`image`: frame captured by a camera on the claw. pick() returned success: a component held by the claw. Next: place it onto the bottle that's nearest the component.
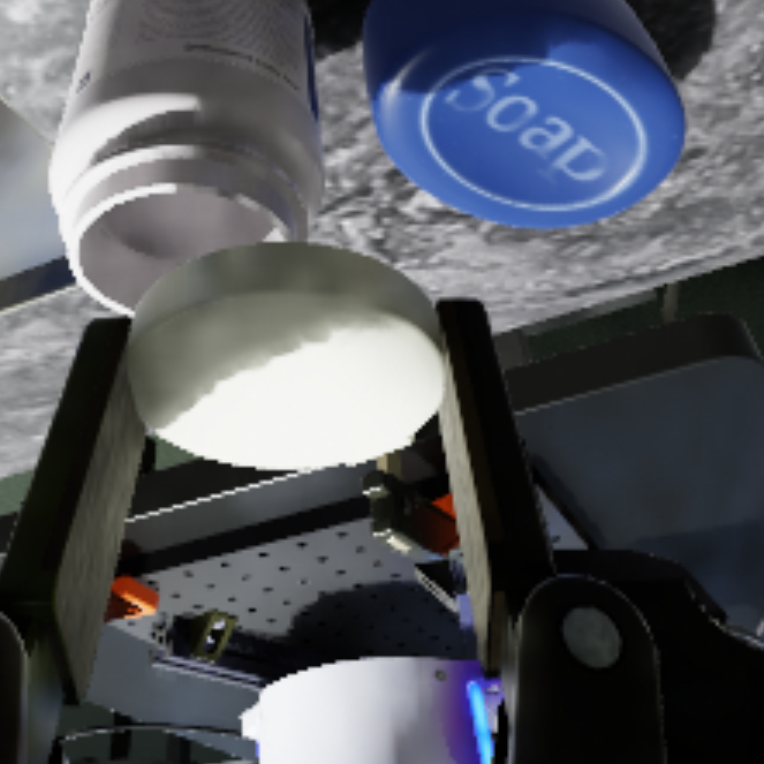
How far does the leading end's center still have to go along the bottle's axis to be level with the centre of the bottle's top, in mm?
20.0 mm
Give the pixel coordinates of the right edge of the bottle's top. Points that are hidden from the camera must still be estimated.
[298, 262]
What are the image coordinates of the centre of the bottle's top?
[184, 261]
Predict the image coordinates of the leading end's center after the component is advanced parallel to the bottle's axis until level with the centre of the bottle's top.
[282, 228]
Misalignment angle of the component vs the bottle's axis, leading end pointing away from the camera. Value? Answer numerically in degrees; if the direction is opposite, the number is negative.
2
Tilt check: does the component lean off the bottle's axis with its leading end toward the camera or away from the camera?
away
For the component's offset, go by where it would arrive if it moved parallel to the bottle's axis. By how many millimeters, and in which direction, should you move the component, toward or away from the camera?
8.7 mm away from the camera
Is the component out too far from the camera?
No
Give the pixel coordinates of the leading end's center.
[285, 341]
